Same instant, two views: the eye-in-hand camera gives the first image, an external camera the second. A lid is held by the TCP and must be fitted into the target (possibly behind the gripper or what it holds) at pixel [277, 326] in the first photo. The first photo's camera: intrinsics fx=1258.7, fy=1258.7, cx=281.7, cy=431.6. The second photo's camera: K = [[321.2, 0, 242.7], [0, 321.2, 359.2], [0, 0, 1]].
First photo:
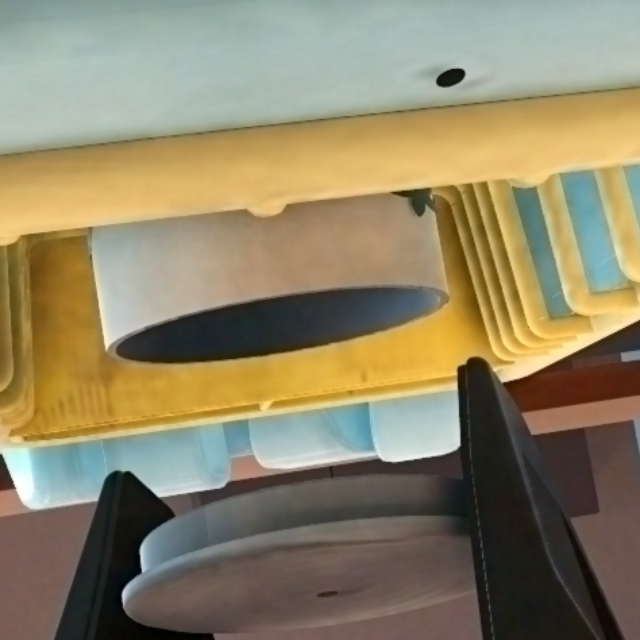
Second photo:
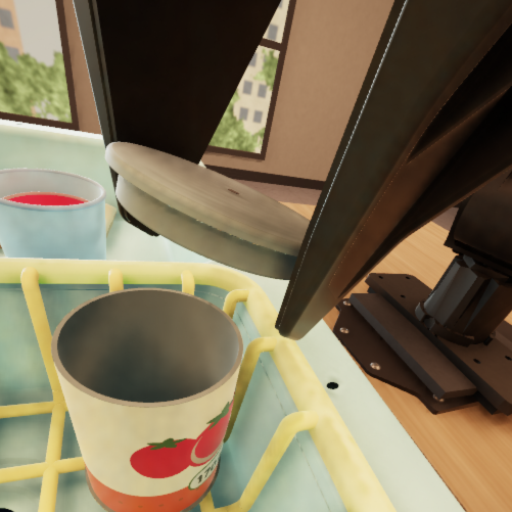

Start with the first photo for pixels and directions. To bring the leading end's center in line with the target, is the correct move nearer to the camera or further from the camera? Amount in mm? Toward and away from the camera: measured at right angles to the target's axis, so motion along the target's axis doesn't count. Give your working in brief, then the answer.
The first photo: leading end at [318, 529], target at [277, 326]
The second photo: leading end at [221, 229], target at [154, 336]
Let g be the gap along the axis, d the offset away from the first photo's camera, and s the offset to the right in the first photo
s ≈ 0.9 mm
In the first photo it looks 23.9 mm out along the axis: 0.98 g + 0.18 d = 23.9
In the second photo it looks 13.4 mm across the axis (right is positive): -0.97 d + 0.25 s = 13.4
Solving: g = 26.9 mm, d = -13.6 mm
=> Further, 13.6 mm
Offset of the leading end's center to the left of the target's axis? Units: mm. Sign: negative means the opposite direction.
-0.9
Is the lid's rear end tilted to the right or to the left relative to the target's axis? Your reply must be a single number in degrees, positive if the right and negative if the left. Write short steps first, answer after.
Leading end at [318, 529]
10 mm back along its center line: [330, 614]
If it were straight, that would be at [332, 616]
The difference has a component of 1.8 px to the left
At about 8.77 px/mm, that's 1.8 / 8.77 = 0.2 mm
Its rear end leans asin(0.2 / 10) = 1° that way, so its leading end points to the right
=> -1
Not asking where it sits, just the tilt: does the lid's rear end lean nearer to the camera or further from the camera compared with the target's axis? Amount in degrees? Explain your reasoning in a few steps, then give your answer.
If it were straight, the lid would be seen about 89° from end-on
It's seen about 76° from end-on
Its rear end leans 89 - 76 = 13° nearer to the camera, so its leading end points further from the camera
=> Nearer, 13°
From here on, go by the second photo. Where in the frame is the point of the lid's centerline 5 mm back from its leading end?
[230, 205]
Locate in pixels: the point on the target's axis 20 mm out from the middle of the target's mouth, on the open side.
[154, 260]
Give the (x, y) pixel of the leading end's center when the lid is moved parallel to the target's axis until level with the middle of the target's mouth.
[207, 331]
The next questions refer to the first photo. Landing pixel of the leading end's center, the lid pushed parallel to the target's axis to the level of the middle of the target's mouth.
[281, 304]
